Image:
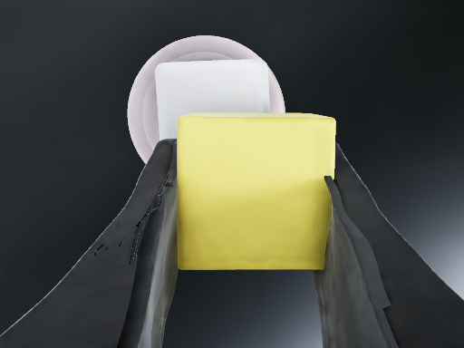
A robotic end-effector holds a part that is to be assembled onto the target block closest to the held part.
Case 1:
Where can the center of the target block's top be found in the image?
[214, 116]

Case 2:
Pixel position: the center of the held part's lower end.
[250, 173]

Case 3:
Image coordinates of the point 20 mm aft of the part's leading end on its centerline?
[252, 185]

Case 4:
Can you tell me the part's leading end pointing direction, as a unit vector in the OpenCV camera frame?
[0.00, -0.16, 0.99]

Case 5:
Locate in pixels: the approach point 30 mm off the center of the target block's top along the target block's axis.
[210, 117]

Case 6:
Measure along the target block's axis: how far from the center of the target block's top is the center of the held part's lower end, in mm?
Hard to tell when looking along the axis: probably 0 to 7 mm. A side view would settle it.

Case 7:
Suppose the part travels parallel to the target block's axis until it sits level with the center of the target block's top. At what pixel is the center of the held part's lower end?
[249, 171]

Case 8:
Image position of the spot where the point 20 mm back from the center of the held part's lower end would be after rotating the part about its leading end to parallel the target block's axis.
[253, 183]

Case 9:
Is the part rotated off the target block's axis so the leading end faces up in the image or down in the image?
Up

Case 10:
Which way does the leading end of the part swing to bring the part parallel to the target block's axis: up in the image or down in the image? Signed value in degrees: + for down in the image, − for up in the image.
1.7

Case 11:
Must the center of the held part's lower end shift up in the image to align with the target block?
Yes

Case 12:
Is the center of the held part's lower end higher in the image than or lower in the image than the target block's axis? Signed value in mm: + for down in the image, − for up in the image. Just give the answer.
16

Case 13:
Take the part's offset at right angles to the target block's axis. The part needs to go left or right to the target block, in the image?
Left

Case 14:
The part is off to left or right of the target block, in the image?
Right

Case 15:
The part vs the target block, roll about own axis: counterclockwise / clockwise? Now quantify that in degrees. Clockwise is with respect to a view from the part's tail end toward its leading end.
2.9 degrees clockwise

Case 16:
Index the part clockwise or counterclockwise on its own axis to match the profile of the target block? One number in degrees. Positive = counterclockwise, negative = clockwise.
2.9

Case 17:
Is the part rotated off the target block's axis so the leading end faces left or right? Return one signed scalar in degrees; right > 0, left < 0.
0.6

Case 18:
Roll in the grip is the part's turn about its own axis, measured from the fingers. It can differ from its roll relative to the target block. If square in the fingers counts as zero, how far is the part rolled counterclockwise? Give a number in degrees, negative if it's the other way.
1.2
